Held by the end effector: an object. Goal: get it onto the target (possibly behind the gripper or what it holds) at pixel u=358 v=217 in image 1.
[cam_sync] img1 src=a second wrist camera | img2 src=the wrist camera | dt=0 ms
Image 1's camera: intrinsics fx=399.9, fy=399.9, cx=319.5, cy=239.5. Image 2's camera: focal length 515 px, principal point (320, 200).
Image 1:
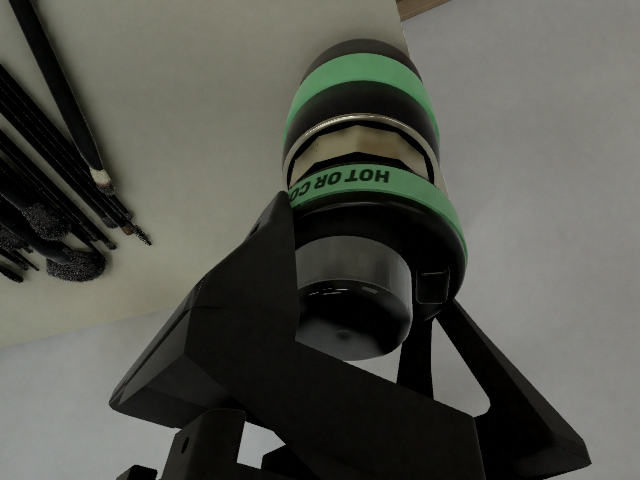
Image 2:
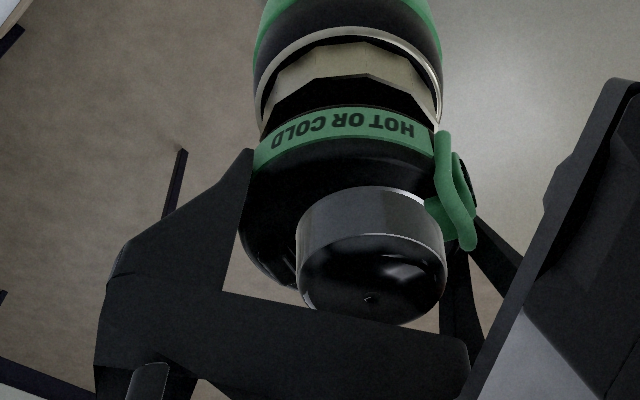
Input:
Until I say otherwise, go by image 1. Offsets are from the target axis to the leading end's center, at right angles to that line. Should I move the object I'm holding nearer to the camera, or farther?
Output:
I should move it farther.
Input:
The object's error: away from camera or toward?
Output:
Toward the camera.
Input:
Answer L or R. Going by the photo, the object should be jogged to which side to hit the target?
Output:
L
